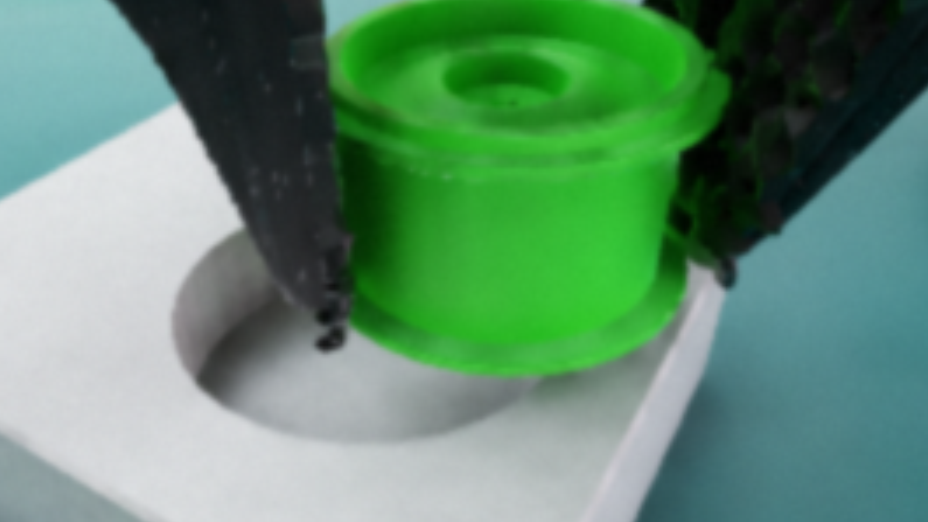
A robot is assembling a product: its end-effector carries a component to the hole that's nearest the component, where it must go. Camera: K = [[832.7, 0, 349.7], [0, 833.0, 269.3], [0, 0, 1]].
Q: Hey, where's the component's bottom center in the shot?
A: [494, 265]
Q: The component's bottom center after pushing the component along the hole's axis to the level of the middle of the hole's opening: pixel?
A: [493, 285]
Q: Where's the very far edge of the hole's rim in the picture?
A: [379, 194]
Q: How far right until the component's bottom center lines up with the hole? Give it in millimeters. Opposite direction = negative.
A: -12.2
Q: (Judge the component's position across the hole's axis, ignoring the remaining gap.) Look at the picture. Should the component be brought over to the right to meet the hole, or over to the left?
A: left
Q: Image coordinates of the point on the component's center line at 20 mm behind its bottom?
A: [506, 69]
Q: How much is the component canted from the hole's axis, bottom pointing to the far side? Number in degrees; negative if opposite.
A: 0
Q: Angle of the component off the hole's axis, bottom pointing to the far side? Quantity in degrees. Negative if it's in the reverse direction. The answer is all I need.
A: 0
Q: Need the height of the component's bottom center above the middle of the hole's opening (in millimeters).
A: 2.4 mm
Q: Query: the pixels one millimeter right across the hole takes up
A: 10.2
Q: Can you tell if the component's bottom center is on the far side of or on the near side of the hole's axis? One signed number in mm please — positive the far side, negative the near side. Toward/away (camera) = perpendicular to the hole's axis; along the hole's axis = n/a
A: 2.0
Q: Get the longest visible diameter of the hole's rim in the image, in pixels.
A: 398 px
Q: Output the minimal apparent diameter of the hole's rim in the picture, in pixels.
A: 248 px
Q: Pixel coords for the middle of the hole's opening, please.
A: [368, 295]
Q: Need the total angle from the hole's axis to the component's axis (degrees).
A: 1 degree
